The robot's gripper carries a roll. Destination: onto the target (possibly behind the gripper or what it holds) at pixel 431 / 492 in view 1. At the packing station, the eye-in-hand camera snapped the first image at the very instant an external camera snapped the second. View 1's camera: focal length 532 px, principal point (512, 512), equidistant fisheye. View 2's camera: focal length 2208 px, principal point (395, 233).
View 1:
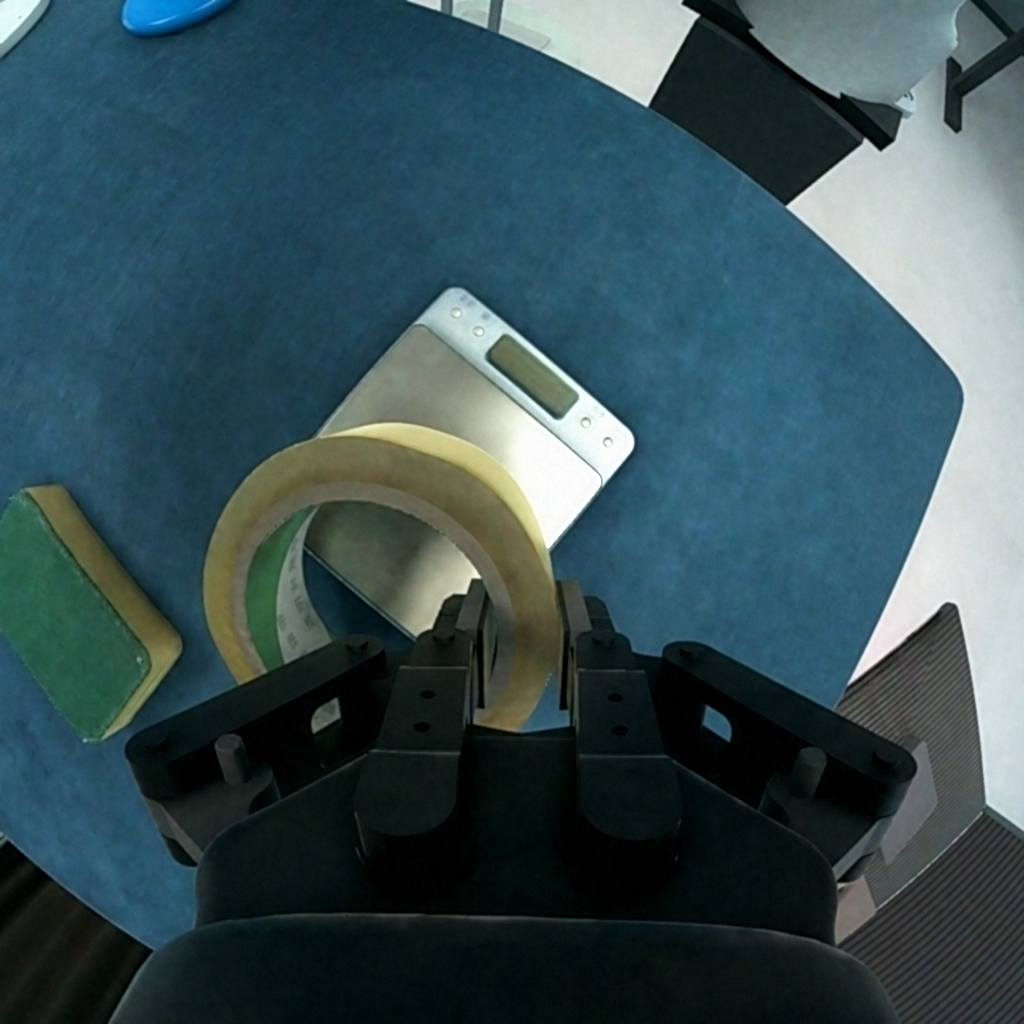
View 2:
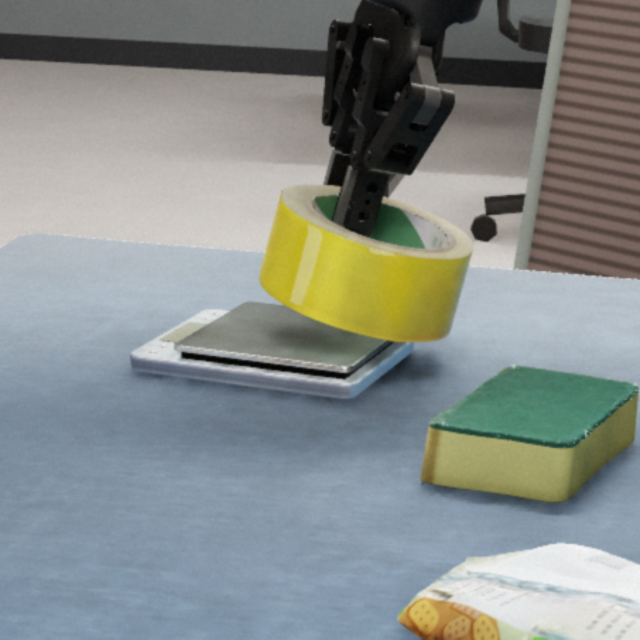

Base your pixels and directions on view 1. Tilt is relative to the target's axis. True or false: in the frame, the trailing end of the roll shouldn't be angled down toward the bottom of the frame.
True
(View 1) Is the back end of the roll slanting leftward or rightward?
It slants leftward.
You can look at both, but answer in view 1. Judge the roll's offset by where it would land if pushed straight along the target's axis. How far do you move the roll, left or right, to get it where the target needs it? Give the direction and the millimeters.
10.9 mm right
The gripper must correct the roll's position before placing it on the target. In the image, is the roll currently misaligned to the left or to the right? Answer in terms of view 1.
To the left
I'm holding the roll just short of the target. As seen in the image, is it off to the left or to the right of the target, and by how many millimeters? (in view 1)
To the left, 10.9 mm
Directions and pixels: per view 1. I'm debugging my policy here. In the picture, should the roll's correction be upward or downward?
Upward
